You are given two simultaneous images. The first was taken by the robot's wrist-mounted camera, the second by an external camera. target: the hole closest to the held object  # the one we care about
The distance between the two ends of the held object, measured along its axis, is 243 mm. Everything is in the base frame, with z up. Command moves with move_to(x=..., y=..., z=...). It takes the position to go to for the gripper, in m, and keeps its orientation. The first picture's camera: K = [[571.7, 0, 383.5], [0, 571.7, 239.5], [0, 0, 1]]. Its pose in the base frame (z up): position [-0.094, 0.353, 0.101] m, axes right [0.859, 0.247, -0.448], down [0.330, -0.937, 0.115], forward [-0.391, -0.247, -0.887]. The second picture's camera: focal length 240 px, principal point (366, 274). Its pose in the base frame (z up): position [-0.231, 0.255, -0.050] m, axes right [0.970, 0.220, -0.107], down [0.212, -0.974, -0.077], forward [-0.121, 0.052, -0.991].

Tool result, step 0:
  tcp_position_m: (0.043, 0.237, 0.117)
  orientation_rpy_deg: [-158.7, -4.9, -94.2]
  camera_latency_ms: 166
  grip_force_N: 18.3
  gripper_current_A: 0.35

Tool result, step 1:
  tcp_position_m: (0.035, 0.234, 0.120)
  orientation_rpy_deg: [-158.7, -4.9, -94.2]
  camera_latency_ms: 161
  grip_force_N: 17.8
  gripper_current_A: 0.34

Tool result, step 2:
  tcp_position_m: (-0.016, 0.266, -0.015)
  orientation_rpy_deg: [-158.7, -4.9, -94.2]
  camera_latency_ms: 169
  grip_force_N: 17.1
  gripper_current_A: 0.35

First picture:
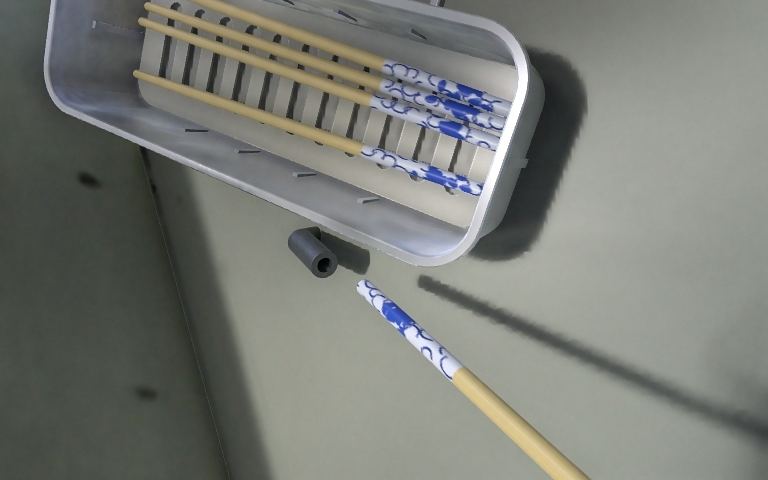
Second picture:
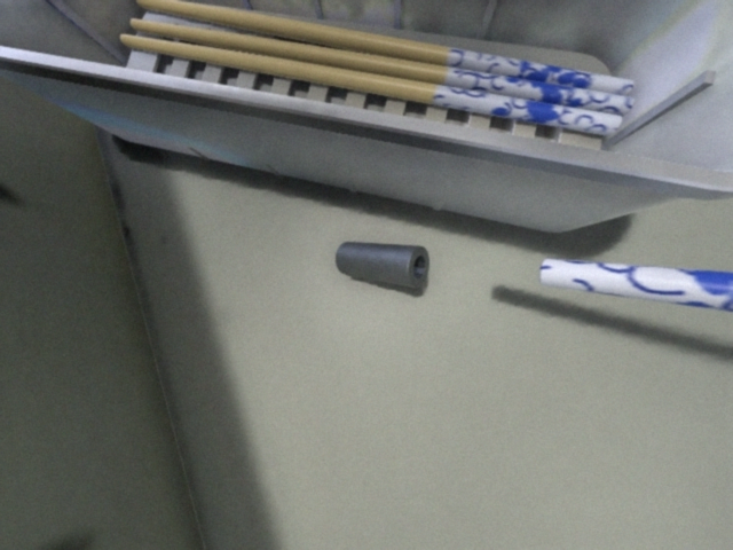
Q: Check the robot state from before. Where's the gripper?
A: (-0.016, 0.266, -0.015)

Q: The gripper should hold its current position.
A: move_to(x=-0.016, y=0.266, z=-0.015)
